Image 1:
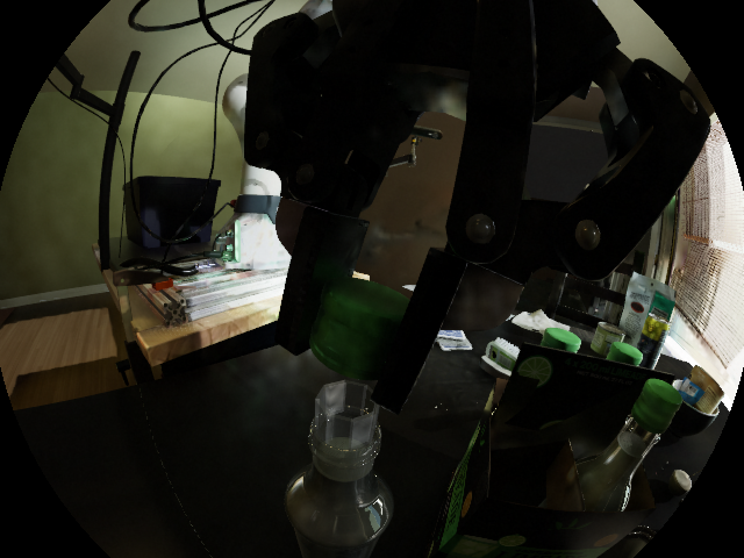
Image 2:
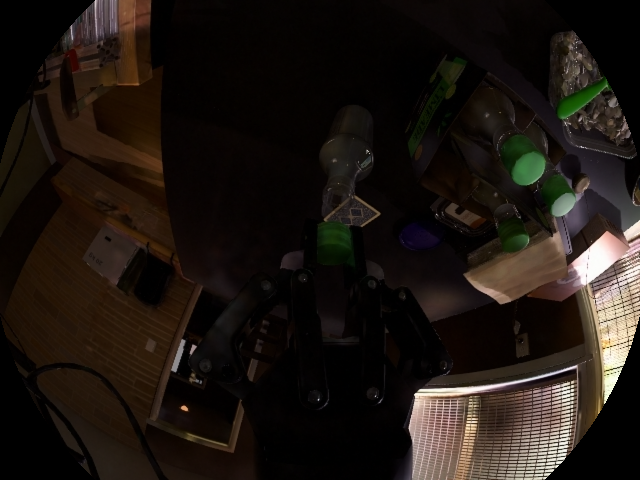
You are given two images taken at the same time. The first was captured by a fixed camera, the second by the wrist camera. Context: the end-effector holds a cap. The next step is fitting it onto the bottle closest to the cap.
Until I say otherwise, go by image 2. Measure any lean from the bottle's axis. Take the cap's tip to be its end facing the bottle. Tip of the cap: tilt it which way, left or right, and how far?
12° to the right

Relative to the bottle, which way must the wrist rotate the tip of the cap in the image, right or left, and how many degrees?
Right, 12 degrees

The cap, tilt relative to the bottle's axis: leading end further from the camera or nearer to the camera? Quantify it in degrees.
Further, 2°

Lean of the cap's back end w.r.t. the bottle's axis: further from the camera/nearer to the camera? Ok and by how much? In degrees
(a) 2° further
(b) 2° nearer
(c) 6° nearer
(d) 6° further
b
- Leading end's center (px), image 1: [354, 351]
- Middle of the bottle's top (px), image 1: [348, 399]
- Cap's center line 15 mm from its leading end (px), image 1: [371, 303]
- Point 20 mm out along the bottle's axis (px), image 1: [354, 342]
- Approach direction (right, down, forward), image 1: [-0.12, 0.96, 0.24]
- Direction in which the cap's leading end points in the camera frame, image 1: [-0.31, 0.92, 0.24]
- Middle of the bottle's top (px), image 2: [334, 213]
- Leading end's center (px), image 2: [330, 233]
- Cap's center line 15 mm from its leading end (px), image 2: [331, 252]
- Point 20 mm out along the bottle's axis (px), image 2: [330, 236]
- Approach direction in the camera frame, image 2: [0.20, -0.80, 0.57]
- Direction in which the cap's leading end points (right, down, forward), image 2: [0.00, -0.80, 0.60]
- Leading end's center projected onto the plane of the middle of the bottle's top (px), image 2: [335, 214]
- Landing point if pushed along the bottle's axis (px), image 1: [349, 399]

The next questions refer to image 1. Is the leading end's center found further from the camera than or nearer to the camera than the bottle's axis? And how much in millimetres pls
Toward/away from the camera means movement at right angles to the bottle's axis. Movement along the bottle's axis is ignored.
Nearer, 0.2 mm

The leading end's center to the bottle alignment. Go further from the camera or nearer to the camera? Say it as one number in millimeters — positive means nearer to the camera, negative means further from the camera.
-0.2

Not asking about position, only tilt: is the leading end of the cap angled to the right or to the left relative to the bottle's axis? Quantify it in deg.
Left, 12°

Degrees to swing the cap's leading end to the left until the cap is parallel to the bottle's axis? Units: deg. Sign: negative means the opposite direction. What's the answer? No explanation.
-12
